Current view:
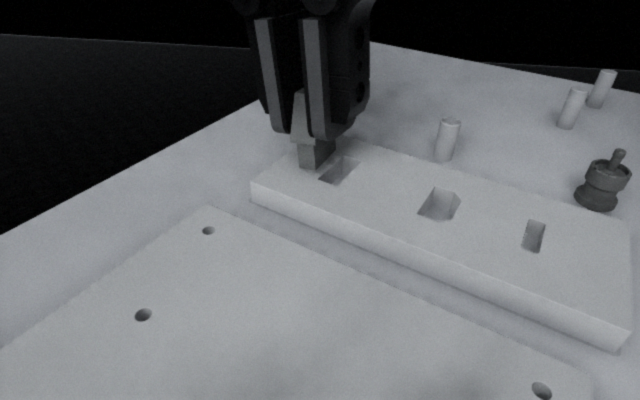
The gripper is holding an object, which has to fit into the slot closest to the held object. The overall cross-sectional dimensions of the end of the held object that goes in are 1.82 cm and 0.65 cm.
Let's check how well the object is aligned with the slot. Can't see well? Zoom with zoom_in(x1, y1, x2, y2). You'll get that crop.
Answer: zoom_in(230, 80, 390, 240)
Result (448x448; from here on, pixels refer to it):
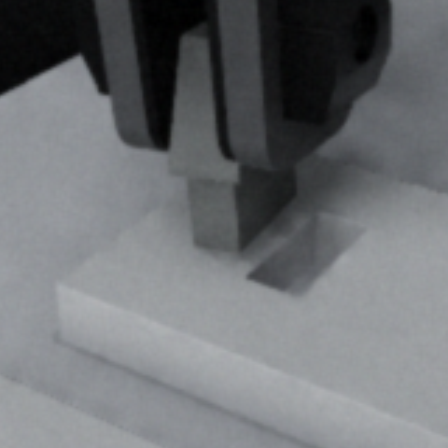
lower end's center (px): (247, 220)
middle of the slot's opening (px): (309, 250)
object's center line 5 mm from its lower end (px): (244, 184)
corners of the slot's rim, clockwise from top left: (244, 276), (318, 210), (369, 226), (298, 296)
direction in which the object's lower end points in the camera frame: [0.07, 0.85, 0.52]
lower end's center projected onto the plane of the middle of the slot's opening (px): (247, 230)
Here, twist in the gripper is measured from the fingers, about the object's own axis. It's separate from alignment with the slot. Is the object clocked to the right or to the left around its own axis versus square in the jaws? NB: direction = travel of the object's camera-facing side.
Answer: right
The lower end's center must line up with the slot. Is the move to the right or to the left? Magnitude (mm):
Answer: right, 8.2 mm
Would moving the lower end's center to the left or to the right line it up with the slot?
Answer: right
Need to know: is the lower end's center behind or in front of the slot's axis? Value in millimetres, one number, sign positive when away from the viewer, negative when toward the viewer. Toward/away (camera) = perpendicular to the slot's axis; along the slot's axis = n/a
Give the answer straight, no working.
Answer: 4.2
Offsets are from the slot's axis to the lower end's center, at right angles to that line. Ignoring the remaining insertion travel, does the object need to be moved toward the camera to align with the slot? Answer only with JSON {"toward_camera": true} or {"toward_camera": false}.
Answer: {"toward_camera": true}
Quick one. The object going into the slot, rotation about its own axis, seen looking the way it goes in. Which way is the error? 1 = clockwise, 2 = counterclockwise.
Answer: 2
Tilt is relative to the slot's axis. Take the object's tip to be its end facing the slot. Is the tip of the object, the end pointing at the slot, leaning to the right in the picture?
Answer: Yes
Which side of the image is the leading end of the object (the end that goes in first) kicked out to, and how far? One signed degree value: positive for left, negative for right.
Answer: -6.3°
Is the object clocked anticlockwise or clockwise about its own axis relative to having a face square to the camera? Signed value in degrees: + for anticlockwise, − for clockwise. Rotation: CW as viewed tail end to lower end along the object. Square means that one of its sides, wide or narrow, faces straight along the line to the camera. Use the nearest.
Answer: -27.3
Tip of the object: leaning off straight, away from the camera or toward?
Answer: Toward
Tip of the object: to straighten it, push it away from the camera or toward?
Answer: Away
